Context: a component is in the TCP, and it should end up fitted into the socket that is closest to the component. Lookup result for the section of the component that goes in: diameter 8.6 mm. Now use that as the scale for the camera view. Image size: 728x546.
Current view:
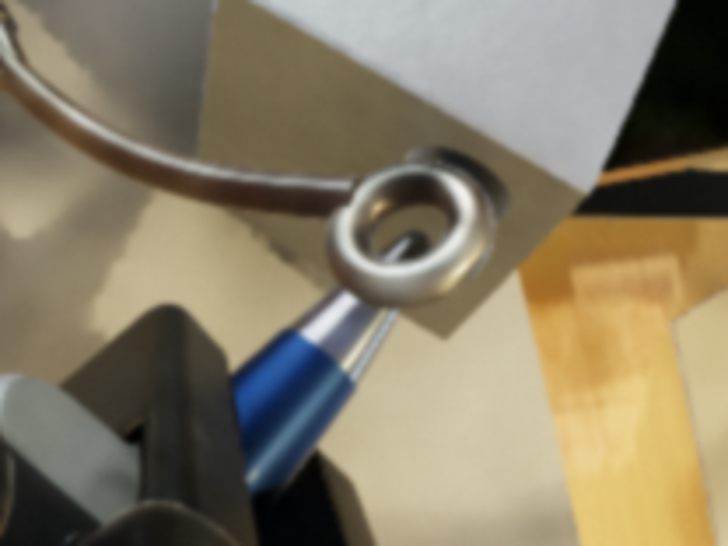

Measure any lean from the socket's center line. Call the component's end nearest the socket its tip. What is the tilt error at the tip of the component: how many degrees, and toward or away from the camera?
3° toward the camera
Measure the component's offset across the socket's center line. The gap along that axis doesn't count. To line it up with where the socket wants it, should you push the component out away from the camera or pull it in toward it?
Pull in
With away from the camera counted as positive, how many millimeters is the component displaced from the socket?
7.9 mm
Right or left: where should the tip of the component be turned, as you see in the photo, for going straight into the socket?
left
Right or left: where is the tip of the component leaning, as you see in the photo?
right
